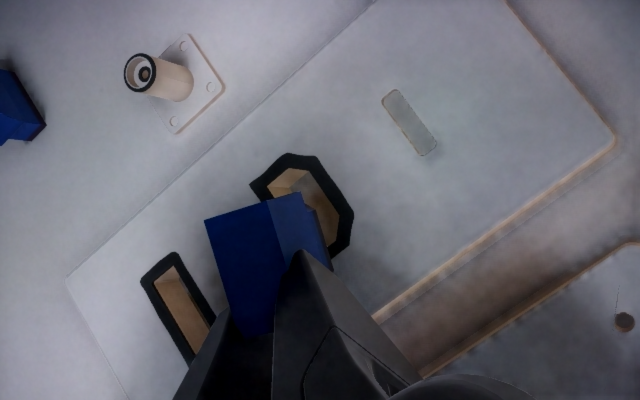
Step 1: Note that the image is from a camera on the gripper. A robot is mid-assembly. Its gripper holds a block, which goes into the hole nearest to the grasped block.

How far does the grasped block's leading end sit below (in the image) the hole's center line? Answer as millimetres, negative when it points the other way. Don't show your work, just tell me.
8
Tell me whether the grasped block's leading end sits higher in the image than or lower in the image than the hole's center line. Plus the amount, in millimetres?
Lower, 8 mm
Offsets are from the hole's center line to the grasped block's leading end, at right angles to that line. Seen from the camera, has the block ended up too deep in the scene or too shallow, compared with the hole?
Too shallow
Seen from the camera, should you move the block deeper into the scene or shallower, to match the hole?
Deeper
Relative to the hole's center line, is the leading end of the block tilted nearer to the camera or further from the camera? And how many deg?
Further, 4 degrees
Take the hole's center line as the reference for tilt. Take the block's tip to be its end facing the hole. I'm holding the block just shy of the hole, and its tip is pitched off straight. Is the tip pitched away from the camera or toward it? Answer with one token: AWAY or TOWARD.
AWAY
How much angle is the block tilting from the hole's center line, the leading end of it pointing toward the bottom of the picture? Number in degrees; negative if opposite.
-7
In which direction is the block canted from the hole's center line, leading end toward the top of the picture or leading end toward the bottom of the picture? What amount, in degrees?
Up, 7 degrees
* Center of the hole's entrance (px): (305, 207)
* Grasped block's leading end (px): (306, 245)
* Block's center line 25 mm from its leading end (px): (256, 269)
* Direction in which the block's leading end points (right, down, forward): [0.32, -0.10, 0.94]
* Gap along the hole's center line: 4 mm
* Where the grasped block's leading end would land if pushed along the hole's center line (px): (313, 244)
